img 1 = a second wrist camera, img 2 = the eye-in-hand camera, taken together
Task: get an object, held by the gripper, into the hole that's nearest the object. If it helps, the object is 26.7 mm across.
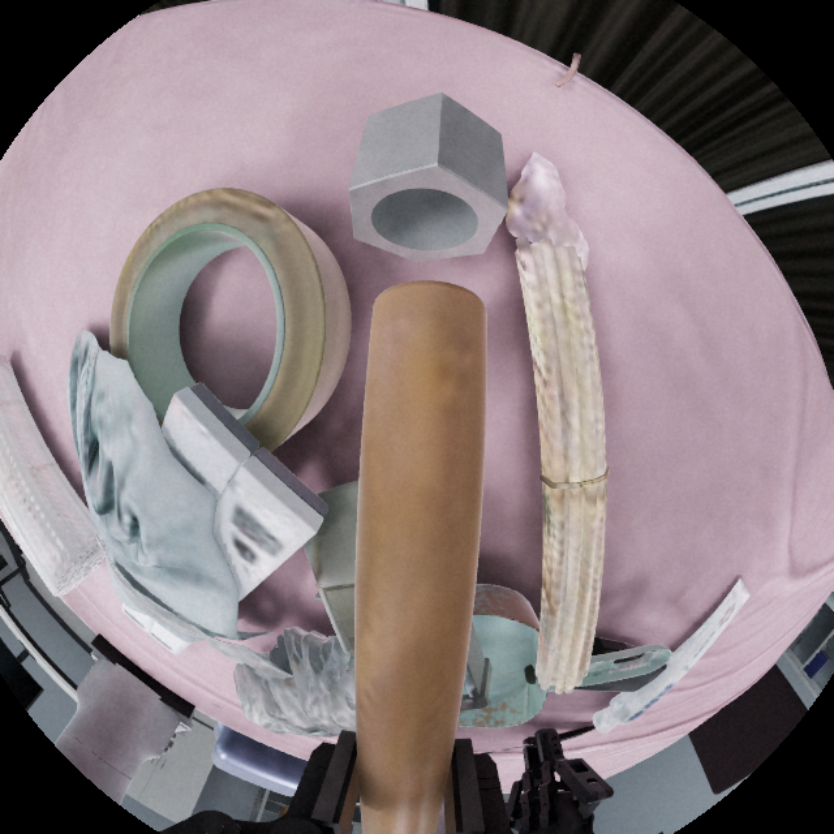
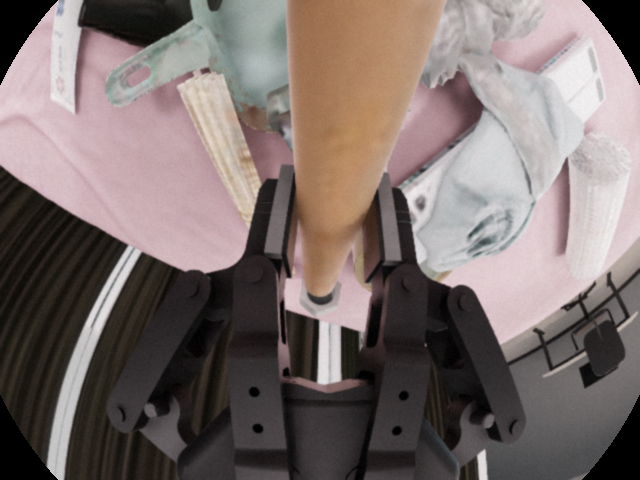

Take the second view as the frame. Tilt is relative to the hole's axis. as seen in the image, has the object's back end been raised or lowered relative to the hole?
it's been lowered.
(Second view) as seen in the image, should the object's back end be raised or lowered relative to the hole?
it should be raised.
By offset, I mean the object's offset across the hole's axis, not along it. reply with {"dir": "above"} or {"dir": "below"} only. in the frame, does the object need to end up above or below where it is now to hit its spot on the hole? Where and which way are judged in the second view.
{"dir": "below"}
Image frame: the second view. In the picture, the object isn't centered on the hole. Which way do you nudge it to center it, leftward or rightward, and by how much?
Rightward, 3 mm
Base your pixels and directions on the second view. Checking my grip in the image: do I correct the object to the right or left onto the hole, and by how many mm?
Right, 3 mm
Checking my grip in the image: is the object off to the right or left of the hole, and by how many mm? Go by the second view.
Left, 3 mm
